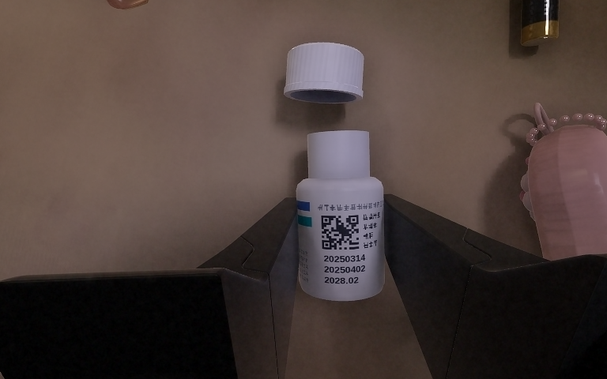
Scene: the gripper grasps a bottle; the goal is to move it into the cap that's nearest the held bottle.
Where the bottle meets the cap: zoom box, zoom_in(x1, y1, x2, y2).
zoom_in(140, 10, 500, 370)
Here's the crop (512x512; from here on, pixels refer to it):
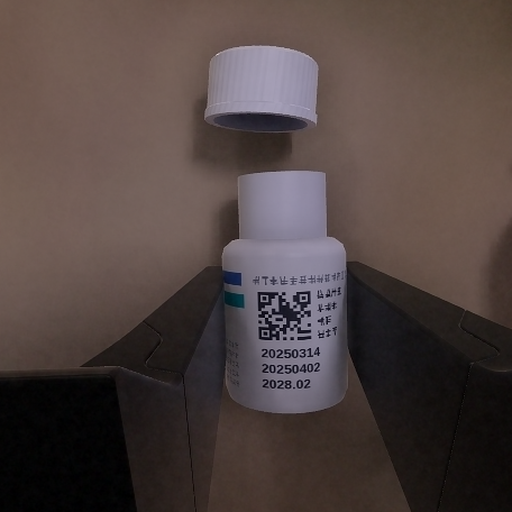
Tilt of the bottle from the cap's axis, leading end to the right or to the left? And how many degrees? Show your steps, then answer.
Leading end at (281,175)
30 mm back along its center line: (284,312)
If it were straight, that would be at (272,311)
The difference has a component of 12.3 px to the right
At about 4.51 px/mm, that's 12.3 / 4.51 = 2.7 mm
Its tail end leans asin(2.7 / 30) = 5° that way, so its leading end points to the left
Answer: Left, 5°
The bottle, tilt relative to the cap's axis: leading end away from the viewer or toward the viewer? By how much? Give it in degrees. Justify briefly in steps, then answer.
If it were straight, the bottle would be seen about 86° from end-on
It's seen about 85° from end-on
Its tail end leans 86 - 85 = 1° toward the viewer, so its leading end points away from the viewer
Answer: Away, 1°
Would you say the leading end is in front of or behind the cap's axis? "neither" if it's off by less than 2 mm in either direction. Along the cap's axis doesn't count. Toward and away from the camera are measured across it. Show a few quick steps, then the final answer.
Leading end at (281,175), cap at (260,123)
Gap along the axis ≈ 11.5 mm
Pushed straight in, it lands at (284,121)
Its miss has a component of 2.6 px toward the viewer
Scale that way ≈ 0.84 px/mm
Offset = 2.6 / 0.84 = 3.1 mm
Answer: In front
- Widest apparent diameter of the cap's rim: 95 px
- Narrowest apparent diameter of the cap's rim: 17 px
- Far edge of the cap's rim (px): (260,131)
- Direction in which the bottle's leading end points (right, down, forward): [-0.03, -1.00, -0.07]
